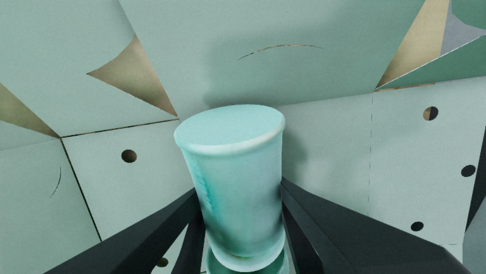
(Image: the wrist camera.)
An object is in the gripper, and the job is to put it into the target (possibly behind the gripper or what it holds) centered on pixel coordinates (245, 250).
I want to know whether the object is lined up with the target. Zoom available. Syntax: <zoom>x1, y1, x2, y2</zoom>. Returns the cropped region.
<zoom>80, 14, 340, 274</zoom>
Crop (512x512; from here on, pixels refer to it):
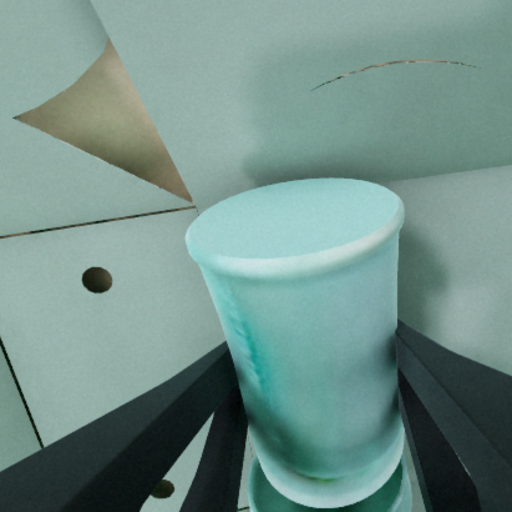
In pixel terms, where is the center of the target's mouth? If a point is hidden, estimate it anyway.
(326, 465)
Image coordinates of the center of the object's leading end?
(329, 430)
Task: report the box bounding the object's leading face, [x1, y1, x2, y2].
[257, 375, 404, 508]
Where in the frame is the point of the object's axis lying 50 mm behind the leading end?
(309, 301)
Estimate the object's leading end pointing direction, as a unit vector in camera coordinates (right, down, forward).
[0.12, 0.89, 0.43]
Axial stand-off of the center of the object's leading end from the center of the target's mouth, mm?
10 mm
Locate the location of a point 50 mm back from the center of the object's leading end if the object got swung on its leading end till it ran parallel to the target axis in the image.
(308, 286)
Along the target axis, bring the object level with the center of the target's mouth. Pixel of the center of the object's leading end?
(333, 456)
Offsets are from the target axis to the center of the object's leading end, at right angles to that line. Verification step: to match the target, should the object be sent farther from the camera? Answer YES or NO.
NO
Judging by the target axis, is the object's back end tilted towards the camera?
yes
